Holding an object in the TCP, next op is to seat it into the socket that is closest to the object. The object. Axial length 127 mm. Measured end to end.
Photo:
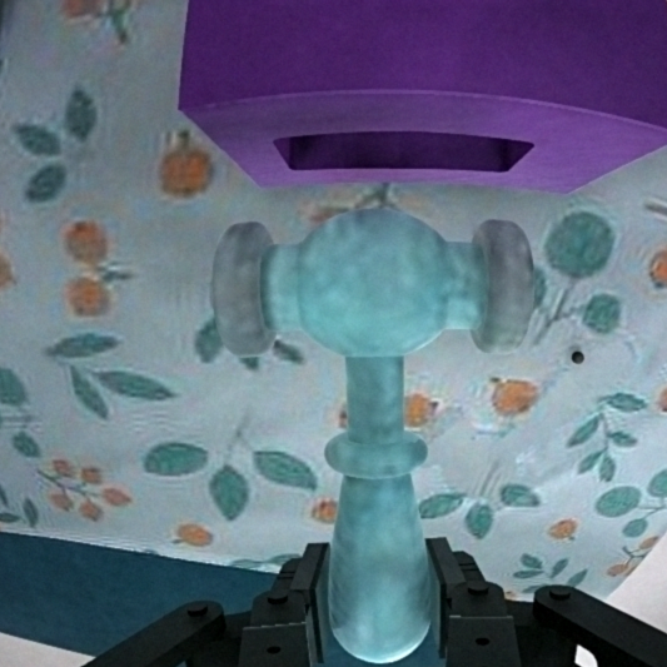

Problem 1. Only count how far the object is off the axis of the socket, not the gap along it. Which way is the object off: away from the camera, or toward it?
toward

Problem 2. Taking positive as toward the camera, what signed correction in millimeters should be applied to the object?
-28 mm

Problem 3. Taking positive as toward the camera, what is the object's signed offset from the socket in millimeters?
+28 mm

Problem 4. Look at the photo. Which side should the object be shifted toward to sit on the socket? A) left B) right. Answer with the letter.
B
